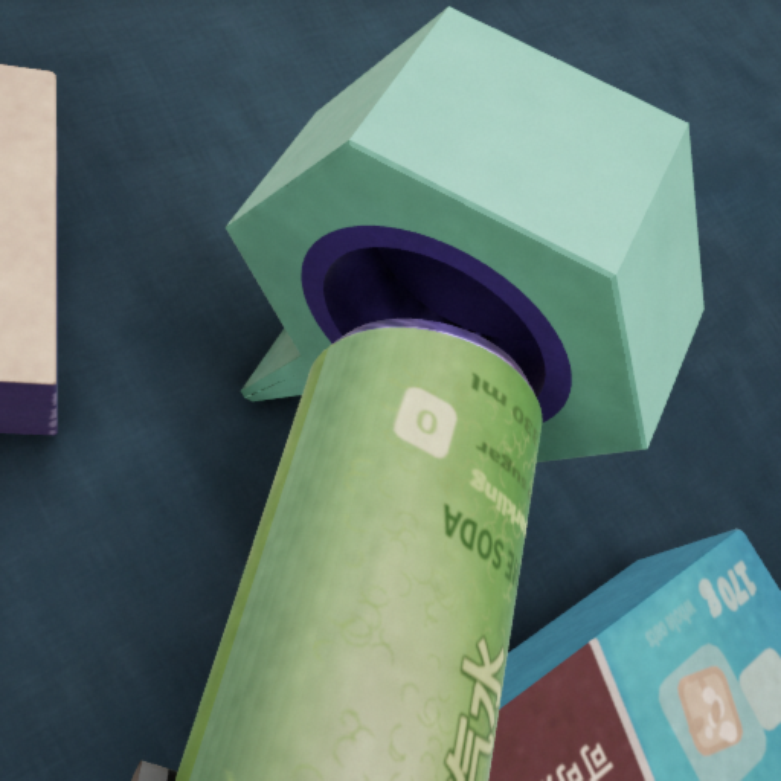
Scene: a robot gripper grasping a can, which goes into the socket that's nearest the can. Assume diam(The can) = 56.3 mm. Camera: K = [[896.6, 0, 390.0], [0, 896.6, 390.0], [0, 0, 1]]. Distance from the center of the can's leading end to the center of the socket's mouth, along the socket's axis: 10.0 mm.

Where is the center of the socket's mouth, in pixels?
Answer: x=430, y=337

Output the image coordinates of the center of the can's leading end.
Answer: x=429, y=382

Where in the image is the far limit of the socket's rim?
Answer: x=402, y=387

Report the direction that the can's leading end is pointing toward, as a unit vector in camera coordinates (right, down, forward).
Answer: [0.22, -0.81, 0.54]

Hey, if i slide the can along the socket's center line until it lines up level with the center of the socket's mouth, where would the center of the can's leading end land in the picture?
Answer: x=446, y=351

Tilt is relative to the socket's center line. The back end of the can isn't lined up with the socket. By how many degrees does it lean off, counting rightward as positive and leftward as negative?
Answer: +13°

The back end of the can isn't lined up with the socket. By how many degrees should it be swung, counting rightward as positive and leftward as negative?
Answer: -13°

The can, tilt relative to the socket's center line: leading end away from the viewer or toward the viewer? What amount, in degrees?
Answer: 6° away

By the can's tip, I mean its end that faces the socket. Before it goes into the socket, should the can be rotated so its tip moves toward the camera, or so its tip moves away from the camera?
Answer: It should be rotated so its tip moves toward the camera.

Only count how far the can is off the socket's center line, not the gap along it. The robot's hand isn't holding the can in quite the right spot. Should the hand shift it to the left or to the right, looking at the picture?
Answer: It should shift it to the left.

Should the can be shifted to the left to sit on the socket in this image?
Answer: Yes
